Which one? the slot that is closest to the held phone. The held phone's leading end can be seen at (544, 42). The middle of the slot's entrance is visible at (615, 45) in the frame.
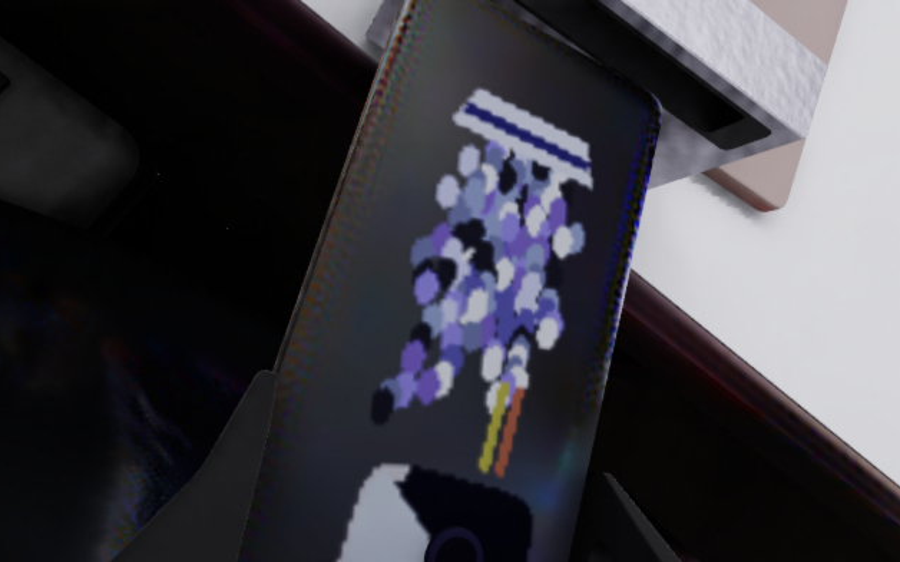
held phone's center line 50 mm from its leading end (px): (497, 214)
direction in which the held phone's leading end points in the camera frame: [0.27, -0.93, 0.25]
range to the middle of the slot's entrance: 18.4 cm
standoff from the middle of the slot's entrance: 6.3 mm
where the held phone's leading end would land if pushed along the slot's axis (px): (552, 23)
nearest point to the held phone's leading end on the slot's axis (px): (607, 64)
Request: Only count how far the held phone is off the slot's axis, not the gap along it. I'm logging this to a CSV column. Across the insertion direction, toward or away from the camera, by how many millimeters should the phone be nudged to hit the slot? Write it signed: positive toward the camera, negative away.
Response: 0.9
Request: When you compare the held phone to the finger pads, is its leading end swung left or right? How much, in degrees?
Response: 0°
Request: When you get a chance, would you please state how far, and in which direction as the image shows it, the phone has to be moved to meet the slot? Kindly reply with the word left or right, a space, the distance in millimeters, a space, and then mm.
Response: right 17.3 mm
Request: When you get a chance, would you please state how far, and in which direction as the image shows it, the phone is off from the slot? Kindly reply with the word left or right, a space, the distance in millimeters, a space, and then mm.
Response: left 17.3 mm
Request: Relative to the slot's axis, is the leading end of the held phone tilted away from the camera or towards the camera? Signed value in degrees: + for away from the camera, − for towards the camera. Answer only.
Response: +1
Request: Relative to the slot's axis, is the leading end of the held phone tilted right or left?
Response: left
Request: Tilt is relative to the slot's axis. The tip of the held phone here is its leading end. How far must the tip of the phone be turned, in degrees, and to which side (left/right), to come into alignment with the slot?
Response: 7 degrees, right
